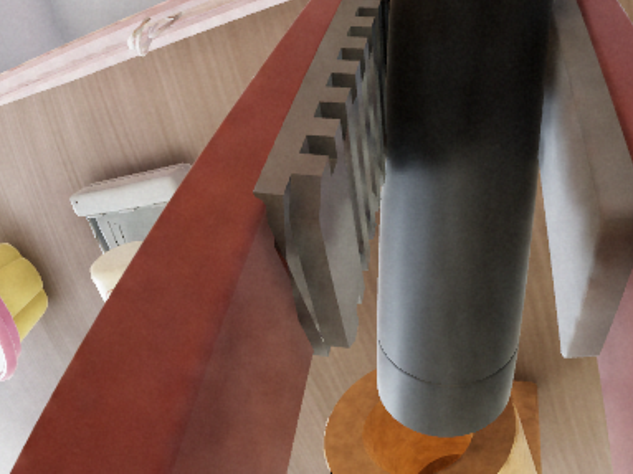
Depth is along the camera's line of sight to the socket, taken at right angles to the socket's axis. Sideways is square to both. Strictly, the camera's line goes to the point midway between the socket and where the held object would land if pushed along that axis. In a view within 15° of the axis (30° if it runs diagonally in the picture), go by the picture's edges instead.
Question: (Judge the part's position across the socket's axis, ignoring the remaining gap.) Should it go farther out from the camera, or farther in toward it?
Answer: Farther out from the camera, 7.5 mm.
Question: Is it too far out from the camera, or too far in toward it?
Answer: Too far in toward the camera, 7.5 mm.
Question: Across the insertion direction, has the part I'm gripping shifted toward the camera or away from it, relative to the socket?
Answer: It has shifted toward the camera.
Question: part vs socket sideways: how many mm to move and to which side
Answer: 8.7 mm, left
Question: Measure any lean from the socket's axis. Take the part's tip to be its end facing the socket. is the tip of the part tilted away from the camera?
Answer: yes
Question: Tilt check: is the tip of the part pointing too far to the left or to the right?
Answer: left
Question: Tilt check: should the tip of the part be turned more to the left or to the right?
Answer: right
